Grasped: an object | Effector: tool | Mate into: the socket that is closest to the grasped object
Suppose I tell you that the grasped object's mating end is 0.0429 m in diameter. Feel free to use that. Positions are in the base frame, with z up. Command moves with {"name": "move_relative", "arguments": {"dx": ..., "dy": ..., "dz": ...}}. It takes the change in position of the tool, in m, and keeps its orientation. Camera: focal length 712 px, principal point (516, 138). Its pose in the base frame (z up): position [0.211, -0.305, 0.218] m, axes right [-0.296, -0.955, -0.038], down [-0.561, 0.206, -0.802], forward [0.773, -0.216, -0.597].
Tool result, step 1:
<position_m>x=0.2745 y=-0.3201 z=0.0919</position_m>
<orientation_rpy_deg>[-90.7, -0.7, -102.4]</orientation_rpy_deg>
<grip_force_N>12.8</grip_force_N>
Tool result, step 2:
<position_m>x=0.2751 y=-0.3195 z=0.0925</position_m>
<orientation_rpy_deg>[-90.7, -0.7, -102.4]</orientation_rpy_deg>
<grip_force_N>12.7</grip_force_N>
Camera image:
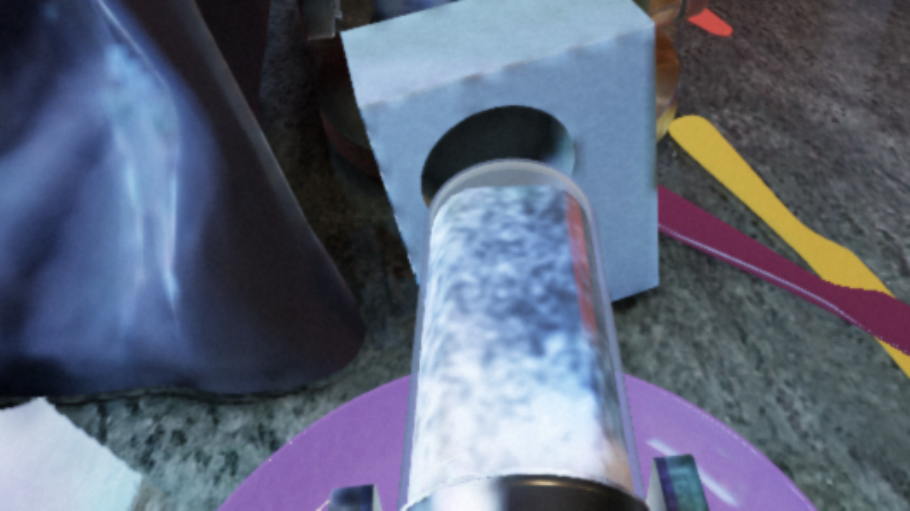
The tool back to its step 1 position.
{"name": "move_relative", "arguments": {"dx": -0.0006, "dy": -0.0006, "dz": -0.0006}}
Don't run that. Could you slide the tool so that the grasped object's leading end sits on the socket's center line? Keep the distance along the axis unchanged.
{"name": "move_relative", "arguments": {"dx": 0.0000, "dy": -0.0058, "dz": -0.0117}}
